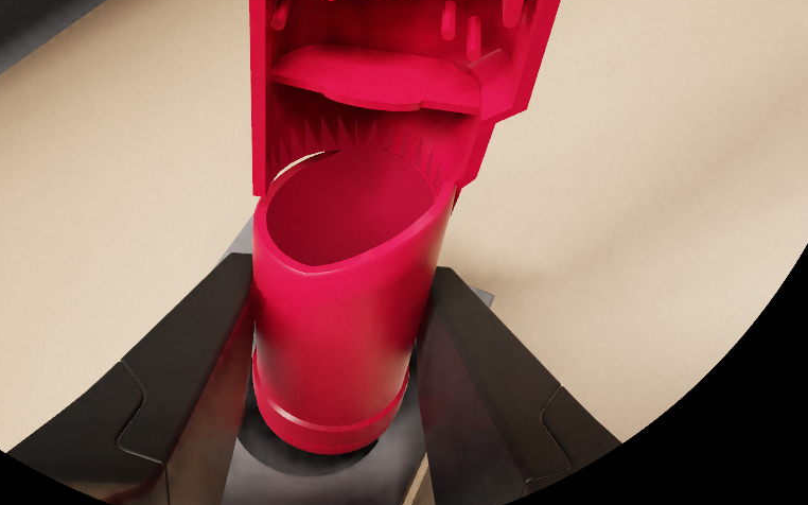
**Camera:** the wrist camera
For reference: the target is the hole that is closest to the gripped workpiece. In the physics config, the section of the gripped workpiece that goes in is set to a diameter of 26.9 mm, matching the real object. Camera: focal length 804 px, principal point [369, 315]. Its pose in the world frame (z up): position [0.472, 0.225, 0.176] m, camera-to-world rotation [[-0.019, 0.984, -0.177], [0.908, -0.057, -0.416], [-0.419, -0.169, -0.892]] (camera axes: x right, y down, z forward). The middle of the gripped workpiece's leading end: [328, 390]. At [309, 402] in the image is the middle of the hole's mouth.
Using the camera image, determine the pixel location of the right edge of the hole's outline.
[388, 406]

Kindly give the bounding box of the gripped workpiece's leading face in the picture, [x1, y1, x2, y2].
[255, 331, 399, 456]

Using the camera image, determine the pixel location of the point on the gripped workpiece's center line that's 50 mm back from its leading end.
[352, 195]

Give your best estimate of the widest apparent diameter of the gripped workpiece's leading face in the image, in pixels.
144 px

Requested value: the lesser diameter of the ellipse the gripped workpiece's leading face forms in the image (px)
124 px

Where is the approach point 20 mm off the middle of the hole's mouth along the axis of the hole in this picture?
[312, 341]

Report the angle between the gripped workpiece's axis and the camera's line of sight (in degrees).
31 degrees

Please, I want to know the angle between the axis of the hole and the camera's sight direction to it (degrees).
29 degrees

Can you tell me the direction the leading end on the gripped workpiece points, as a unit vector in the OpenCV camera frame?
[-0.10, 0.59, 0.80]

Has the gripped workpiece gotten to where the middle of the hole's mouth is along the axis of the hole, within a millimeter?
Yes

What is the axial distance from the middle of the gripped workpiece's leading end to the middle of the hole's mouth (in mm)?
0.6 mm

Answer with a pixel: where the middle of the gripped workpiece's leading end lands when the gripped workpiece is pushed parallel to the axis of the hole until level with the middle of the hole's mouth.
[328, 392]

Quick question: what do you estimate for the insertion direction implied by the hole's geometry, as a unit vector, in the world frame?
[0.43, -0.44, -0.79]

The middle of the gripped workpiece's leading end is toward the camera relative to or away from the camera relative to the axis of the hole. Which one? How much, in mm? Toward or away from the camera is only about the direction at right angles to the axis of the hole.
Away, 2.3 mm

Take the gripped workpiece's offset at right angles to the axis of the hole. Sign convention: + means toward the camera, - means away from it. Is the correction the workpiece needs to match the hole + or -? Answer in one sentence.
The correction is +.

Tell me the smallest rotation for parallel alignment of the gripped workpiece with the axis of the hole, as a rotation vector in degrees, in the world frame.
[1, 1, 0]

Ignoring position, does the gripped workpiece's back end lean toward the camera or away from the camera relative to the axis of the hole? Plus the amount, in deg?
0 degrees

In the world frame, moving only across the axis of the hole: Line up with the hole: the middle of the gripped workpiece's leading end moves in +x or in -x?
+x

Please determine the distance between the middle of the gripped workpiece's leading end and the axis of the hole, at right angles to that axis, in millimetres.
4.0 mm
